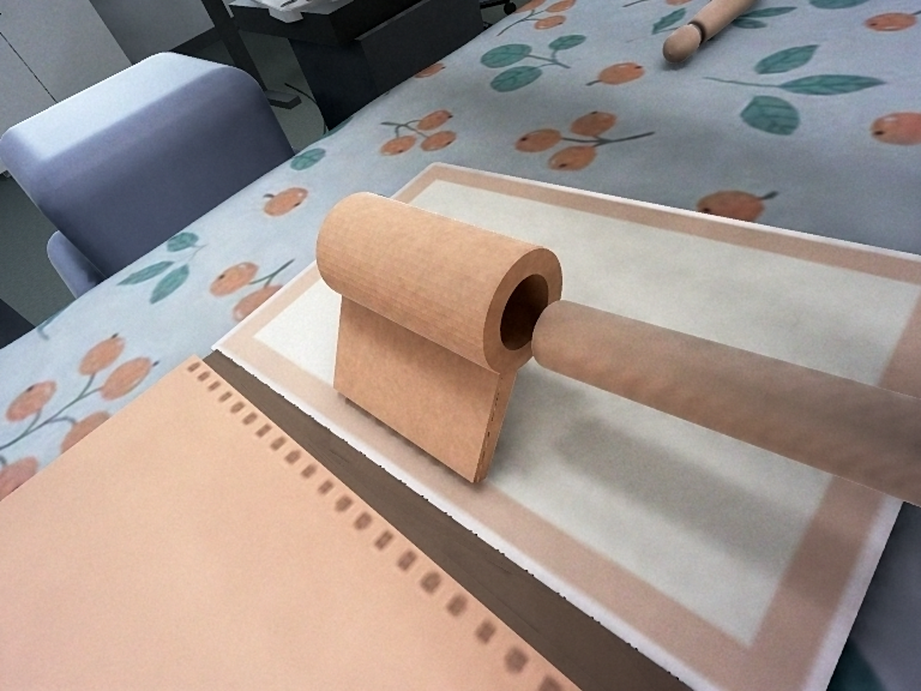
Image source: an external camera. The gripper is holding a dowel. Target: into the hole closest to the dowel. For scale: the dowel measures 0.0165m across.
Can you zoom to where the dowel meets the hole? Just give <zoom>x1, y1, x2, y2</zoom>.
<zoom>430, 190, 840, 600</zoom>
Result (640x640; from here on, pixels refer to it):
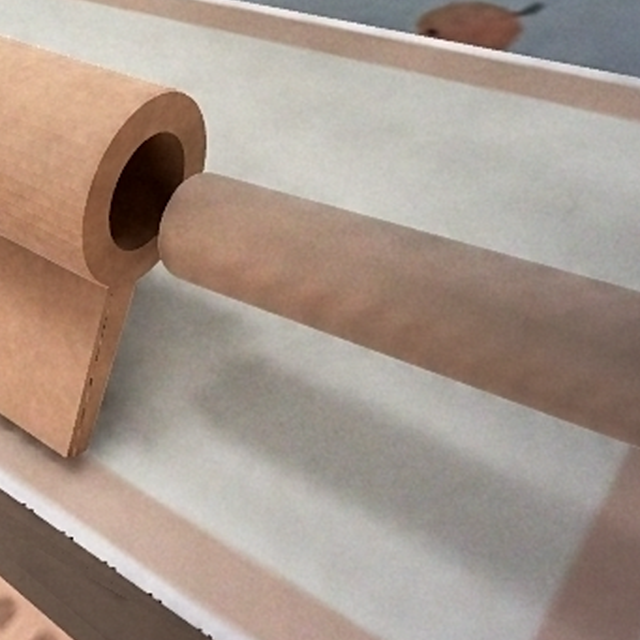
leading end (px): (172, 218)
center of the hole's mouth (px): (148, 192)
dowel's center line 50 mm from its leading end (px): (540, 337)
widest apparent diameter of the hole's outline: 126 px
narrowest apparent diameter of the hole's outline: 62 px
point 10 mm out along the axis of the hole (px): (205, 215)
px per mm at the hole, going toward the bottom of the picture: 6.7
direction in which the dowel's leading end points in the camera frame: [-0.78, -0.30, 0.55]
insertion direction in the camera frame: [-0.74, -0.37, 0.57]
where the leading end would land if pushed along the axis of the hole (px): (153, 210)
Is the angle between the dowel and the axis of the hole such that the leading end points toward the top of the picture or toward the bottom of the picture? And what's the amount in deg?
down, 4.4°
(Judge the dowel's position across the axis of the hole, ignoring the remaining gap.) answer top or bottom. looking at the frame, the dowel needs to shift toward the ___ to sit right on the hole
top
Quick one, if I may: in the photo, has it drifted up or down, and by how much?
Down, 2 mm
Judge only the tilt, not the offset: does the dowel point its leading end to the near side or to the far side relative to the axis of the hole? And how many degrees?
near side, 1.4°
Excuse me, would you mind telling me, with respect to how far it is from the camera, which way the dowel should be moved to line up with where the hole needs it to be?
Nearer the camera
